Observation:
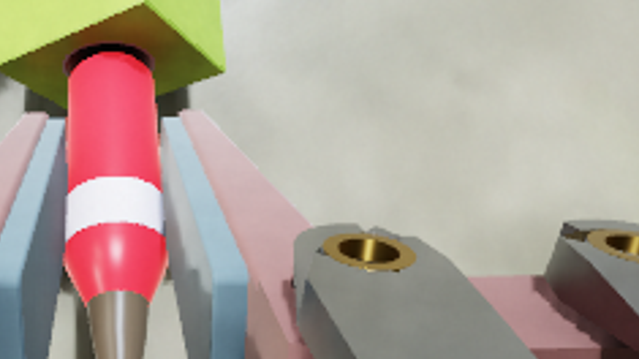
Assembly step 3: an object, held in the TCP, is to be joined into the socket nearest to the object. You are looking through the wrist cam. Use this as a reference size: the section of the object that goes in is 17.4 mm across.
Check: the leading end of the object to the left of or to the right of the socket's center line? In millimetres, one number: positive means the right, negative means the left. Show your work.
Leading end at (110, 79), socket at (108, 66)
Gap along the axis ≈ 3.4 mm
Pushed straight in, it lands at (110, 65)
Its miss has a component of 1.7 px to the right
Scale that way ≈ 4.74 px/mm
Offset = 1.7 / 4.74 = 0.4 mm
=> 0.4
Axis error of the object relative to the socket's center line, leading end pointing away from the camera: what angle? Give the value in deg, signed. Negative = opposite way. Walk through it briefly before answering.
If it were straight, the object would be seen about 61° from end-on
It's seen about 43° from end-on
Its rear end leans 61 - 43 = 18° nearer to the camera, so its leading end points further from the camera
=> 18
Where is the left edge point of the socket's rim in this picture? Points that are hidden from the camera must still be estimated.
(65, 67)
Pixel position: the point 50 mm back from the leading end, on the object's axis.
(117, 293)
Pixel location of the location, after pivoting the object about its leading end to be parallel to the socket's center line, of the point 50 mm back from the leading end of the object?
(116, 322)
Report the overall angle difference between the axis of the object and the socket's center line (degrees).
18°
